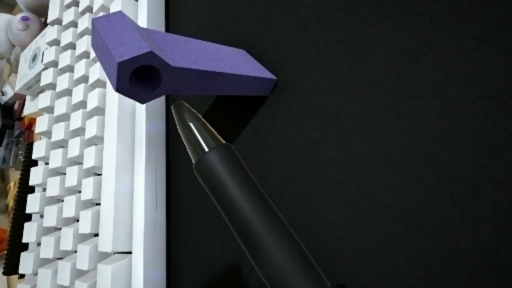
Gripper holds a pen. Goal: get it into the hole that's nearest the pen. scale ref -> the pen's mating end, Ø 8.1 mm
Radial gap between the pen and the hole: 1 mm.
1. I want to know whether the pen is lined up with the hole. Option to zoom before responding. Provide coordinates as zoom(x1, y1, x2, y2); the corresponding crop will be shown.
zoom(50, 0, 300, 250)
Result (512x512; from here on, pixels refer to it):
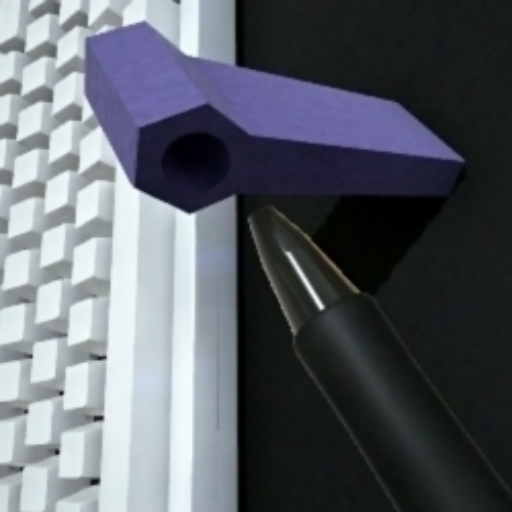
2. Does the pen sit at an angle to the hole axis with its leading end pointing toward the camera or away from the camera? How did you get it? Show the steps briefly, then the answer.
If it were straight, the pen would be seen about 43° from end-on
It's seen about 58° from end-on
Its back end leans 58 - 43 = 15° away from the camera, so its leading end points toward the camera
=> Toward
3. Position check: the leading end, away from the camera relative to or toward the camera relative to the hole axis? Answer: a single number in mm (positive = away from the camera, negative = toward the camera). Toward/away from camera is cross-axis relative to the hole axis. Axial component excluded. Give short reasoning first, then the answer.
Leading end at (261, 215), hole at (197, 162)
Gap along the axis ≈ 19.9 mm
Pushed straight in, it lands at (205, 137)
Its miss has a component of 19.0 px toward the camera
Scale that way ≈ 6.09 px/mm
Offset = 19.0 / 6.09 = 3.1 mm
=> -3.1
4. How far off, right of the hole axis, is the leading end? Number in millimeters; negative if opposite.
3.1
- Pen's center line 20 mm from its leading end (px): (346, 338)
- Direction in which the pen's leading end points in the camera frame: [-0.59, -0.78, 0.23]
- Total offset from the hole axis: 4.4 mm
